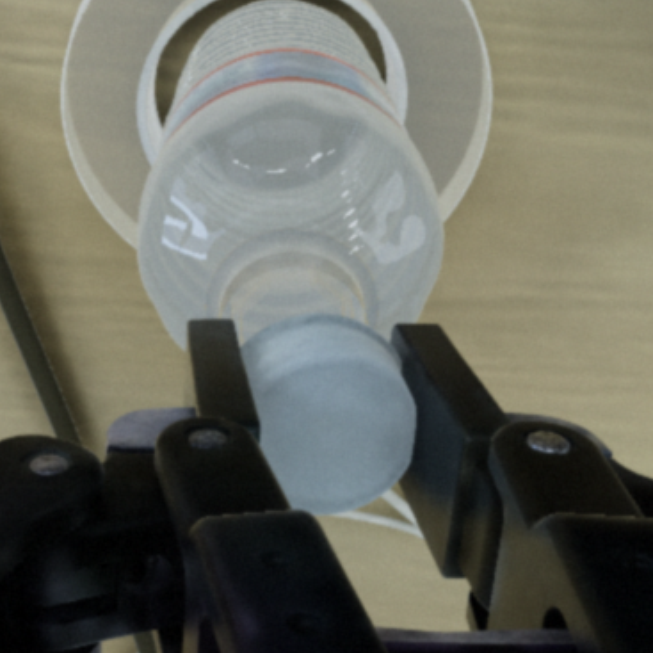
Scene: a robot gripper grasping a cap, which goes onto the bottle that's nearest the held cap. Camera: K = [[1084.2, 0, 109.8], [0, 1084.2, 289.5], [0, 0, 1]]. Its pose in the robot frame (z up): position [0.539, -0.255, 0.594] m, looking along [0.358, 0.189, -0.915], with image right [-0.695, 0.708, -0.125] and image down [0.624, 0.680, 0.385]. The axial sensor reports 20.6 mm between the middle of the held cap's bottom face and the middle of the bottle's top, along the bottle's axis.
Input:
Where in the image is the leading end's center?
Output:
(312,399)
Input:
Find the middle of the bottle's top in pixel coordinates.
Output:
(292,337)
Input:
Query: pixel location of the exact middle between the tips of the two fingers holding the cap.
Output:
(305,378)
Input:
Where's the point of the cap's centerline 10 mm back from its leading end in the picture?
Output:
(324,432)
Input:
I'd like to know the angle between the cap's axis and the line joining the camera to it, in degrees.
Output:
30
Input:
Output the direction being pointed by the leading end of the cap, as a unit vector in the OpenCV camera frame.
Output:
[0.00, -0.38, 0.93]
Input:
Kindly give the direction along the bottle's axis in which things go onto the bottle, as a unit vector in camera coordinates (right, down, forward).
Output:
[0.13, -0.38, 0.91]
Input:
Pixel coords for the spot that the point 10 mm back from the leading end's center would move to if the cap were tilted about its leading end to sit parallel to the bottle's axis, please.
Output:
(315,432)
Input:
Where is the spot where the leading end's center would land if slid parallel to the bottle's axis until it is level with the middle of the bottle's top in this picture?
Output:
(306,341)
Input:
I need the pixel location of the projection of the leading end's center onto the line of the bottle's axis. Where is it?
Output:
(296,394)
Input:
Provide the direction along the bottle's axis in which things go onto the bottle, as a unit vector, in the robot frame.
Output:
[0.00, 0.00, -1.00]
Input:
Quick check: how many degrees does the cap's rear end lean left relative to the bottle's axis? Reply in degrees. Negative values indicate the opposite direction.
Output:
-7
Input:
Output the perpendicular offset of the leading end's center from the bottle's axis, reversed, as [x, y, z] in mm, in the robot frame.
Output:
[1.2, -2.2, 0.0]
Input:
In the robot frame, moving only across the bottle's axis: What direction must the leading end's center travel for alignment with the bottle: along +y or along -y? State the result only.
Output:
-y
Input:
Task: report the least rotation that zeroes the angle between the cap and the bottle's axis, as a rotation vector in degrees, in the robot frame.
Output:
[5, 6, 0]
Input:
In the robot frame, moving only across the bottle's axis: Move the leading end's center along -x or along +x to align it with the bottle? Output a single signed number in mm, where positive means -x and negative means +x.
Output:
-1.2
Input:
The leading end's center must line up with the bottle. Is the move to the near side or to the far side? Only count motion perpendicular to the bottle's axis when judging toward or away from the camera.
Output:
Near side
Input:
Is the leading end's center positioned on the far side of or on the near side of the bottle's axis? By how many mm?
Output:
1.0 mm to the far side
